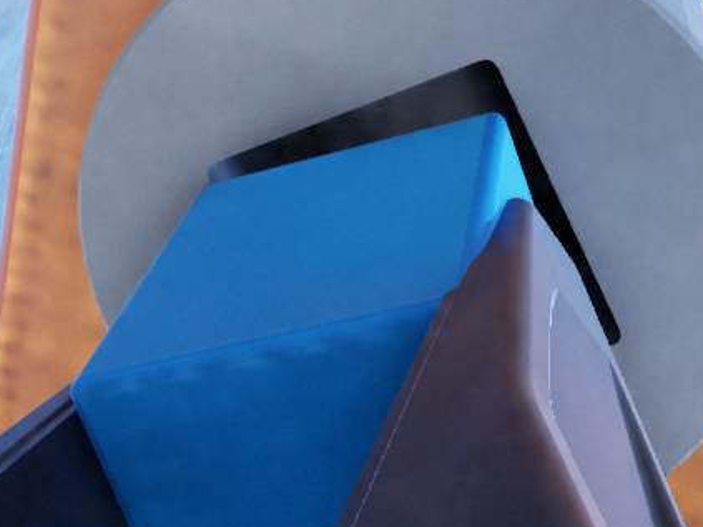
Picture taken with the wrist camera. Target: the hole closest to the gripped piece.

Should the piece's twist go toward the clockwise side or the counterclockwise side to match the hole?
counterclockwise

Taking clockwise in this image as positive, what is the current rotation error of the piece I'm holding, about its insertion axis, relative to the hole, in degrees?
+6°

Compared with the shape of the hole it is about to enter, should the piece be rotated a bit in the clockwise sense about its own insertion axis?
No

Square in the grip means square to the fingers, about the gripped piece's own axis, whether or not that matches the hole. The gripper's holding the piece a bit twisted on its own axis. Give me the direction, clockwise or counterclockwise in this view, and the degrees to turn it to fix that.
Counterclockwise, 5°

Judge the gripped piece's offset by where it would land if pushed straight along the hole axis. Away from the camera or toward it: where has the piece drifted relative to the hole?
Away from it

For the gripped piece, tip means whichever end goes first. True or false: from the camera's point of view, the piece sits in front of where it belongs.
False
